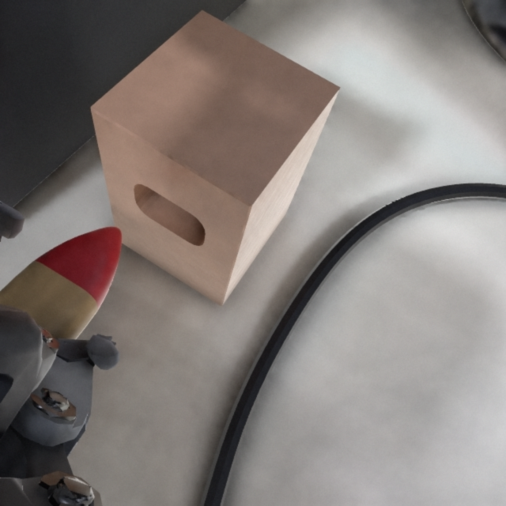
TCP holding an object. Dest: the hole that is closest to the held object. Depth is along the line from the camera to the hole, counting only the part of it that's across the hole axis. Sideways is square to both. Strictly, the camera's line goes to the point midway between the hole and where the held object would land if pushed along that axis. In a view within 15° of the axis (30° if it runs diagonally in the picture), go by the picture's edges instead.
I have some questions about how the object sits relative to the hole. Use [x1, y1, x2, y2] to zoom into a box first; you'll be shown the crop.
[0, 60, 270, 330]
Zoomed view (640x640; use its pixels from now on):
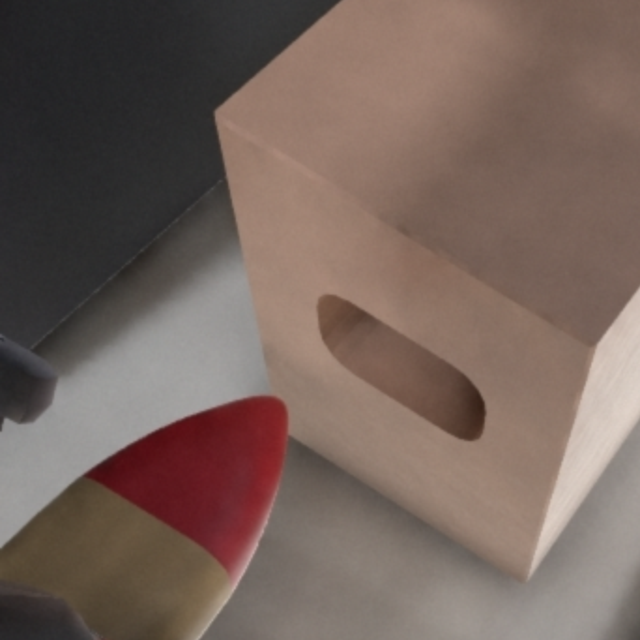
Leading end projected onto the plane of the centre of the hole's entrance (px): [349, 324]
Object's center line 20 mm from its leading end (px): [181, 509]
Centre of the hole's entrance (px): [400, 370]
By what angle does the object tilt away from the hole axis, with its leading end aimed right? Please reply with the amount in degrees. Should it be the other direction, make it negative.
0.0
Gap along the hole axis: 16 mm
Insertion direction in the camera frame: [0.51, -0.73, 0.46]
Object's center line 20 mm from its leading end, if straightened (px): [179, 512]
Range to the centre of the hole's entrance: 16.4 cm
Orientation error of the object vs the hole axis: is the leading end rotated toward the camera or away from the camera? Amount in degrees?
5.1 deg away
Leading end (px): [278, 403]
